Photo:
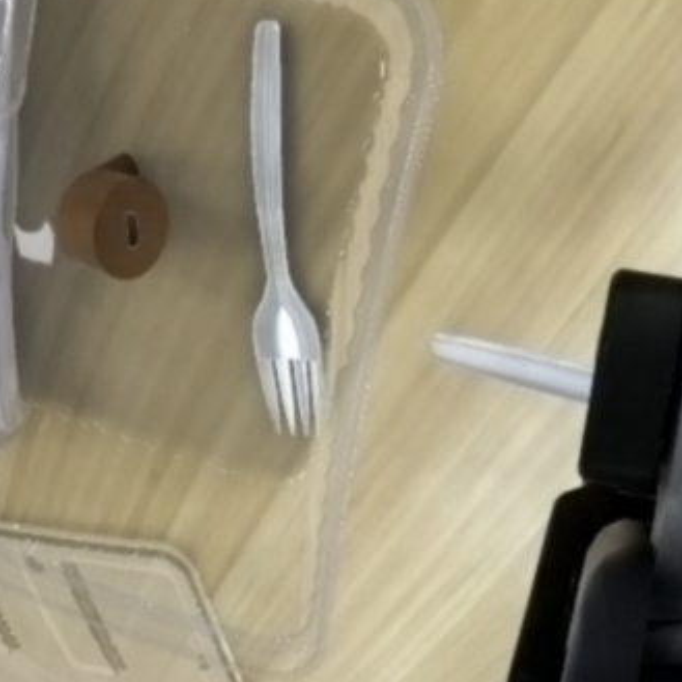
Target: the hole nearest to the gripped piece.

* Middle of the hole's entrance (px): (132, 229)
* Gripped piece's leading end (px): (431, 345)
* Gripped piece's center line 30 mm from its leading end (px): (539, 370)
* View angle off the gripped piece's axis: 65°
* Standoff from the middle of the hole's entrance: 113.4 mm
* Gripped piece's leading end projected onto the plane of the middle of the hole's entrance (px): (144, 260)
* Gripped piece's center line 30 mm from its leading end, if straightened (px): (538, 373)
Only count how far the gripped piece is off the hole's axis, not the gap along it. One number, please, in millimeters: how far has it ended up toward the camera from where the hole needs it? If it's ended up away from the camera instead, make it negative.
-9.2 mm
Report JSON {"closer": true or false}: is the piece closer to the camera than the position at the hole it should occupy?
{"closer": false}
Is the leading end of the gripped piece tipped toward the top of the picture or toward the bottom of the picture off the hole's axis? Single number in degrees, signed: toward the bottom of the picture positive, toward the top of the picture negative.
+1
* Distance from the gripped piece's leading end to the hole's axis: 12.5 mm
